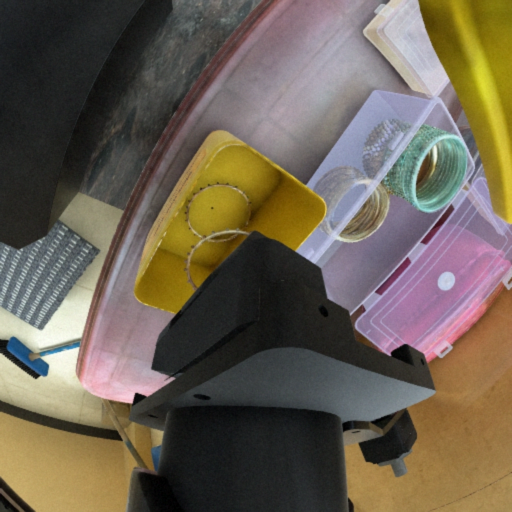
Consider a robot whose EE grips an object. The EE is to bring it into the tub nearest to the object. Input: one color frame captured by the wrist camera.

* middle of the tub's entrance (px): (225, 254)
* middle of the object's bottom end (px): (230, 268)
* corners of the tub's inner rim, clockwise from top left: (229, 134), (330, 208), (225, 326), (130, 298)
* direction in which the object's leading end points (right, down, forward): [-0.14, -0.55, 0.82]
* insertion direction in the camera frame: [-0.25, -0.60, 0.76]
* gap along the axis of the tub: 8.1 mm
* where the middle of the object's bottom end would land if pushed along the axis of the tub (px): (228, 260)
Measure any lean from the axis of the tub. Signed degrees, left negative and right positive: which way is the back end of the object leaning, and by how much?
-6°
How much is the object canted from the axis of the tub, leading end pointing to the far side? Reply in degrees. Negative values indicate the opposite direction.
+5
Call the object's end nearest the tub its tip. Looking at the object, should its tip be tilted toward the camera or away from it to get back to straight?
toward
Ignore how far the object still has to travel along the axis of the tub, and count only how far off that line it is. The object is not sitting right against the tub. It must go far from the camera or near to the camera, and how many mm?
Near to the camera, by 5.4 mm.
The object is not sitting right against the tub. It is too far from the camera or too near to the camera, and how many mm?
Too far from the camera, by 5.4 mm.
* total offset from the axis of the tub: 5.5 mm
